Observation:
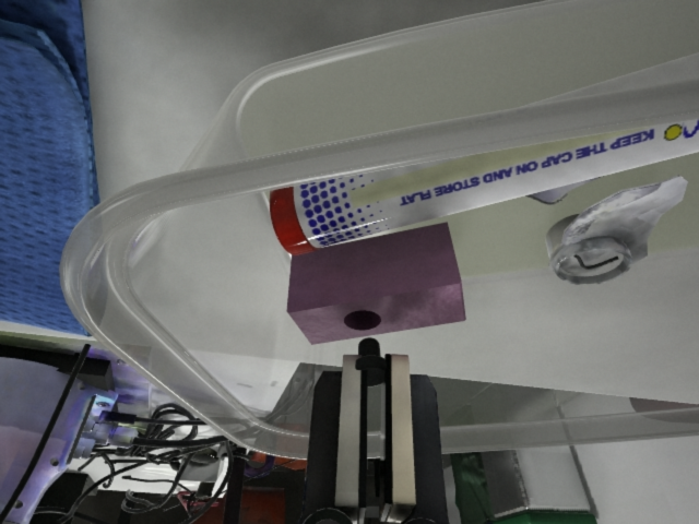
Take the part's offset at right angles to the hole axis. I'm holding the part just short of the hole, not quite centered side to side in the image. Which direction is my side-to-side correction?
Leftward.
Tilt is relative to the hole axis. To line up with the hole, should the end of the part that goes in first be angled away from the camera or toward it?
toward
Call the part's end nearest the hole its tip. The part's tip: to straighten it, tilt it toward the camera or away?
Toward, by 11°.
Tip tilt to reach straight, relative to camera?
11° toward the camera.
